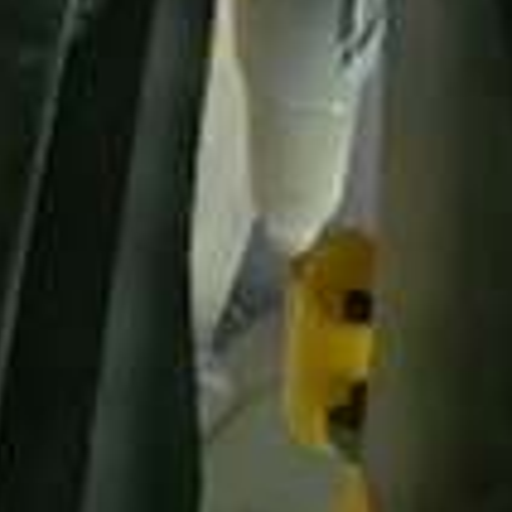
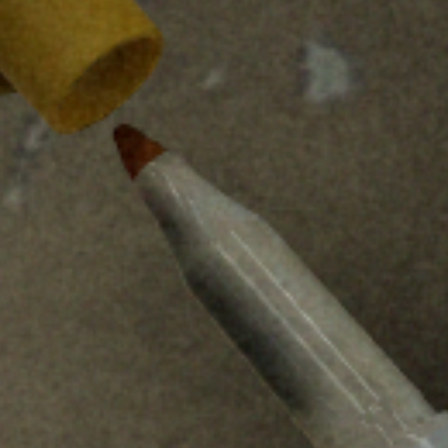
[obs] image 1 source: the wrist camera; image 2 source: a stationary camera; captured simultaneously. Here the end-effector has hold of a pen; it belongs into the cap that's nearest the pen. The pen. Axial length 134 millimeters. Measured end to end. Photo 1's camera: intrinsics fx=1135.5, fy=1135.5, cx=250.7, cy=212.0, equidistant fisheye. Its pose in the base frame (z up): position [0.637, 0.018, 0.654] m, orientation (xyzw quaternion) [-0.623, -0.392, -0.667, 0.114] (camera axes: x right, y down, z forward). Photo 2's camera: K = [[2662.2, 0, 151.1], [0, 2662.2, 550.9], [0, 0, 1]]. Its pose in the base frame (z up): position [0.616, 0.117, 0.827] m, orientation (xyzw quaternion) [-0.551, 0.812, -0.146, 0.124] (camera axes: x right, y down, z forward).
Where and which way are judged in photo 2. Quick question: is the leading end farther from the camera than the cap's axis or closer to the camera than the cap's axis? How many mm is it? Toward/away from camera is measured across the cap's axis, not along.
6.2 mm farther
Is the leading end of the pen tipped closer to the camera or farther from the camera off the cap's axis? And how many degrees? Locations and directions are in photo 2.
0 deg
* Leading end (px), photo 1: [290, 254]
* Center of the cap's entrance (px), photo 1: [355, 278]
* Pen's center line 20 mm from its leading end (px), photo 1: [297, 147]
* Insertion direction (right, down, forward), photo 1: [0.01, 0.45, 0.89]
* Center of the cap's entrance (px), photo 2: [108, 83]
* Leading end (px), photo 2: [117, 127]
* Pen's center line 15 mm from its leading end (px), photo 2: [239, 270]
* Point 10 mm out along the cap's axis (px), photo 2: [192, 180]
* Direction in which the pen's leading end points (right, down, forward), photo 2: [-0.62, -0.75, 0.22]
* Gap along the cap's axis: 0.8 mm
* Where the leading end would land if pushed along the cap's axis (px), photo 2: [111, 119]
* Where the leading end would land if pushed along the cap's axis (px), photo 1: [290, 258]
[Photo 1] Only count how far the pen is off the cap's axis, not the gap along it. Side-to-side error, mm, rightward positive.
-6.3 mm
